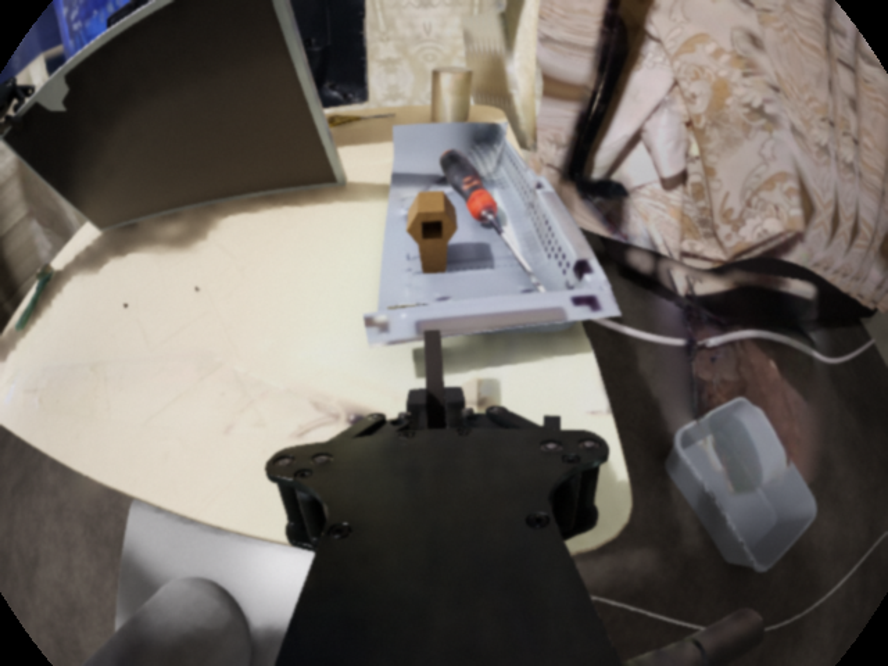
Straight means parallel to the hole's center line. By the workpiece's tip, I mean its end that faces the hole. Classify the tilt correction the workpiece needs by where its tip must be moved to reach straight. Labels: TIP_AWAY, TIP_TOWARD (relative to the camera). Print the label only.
TIP_AWAY
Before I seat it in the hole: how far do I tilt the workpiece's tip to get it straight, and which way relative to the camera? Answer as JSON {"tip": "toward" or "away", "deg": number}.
{"tip": "away", "deg": 9}
